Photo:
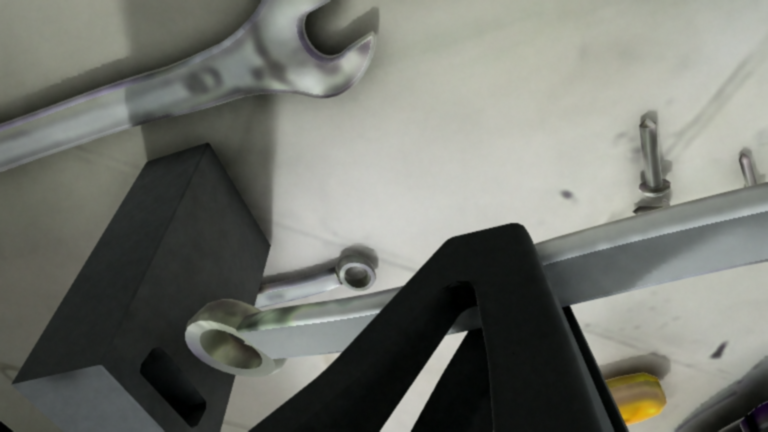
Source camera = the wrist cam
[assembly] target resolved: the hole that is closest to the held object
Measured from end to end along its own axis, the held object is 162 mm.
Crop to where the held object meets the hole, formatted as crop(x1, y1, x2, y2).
crop(100, 12, 520, 432)
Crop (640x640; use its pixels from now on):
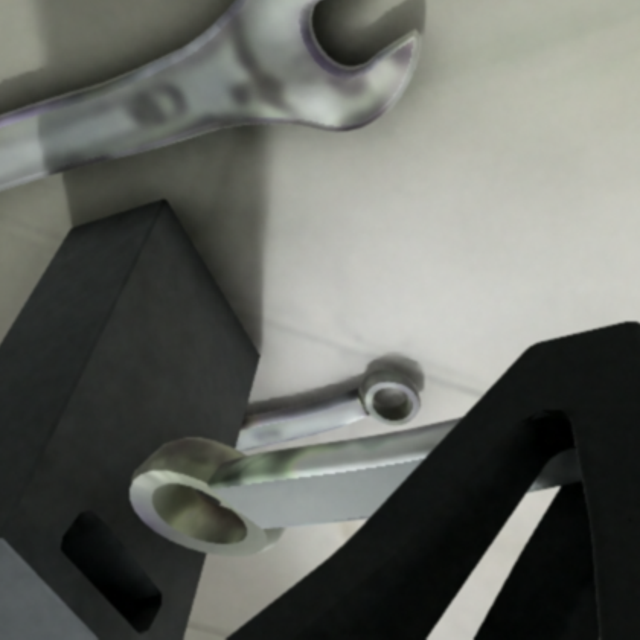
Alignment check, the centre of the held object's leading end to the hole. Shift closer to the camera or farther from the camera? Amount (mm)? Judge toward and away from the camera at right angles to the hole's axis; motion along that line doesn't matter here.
2.3 mm closer
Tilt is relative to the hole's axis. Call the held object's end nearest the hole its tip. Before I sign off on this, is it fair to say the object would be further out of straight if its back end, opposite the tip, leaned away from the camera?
No
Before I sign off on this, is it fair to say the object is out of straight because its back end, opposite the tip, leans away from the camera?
No
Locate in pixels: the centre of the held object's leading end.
(157, 508)
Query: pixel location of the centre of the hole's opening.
(115, 571)
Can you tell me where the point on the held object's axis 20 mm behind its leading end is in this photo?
(252, 487)
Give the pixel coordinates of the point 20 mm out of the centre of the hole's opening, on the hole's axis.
(232, 547)
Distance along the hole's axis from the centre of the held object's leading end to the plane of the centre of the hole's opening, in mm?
7.3 mm
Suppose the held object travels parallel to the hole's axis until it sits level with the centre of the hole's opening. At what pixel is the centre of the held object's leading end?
(116, 517)
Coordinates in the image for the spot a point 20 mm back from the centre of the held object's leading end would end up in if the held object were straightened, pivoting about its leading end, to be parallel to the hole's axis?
(273, 482)
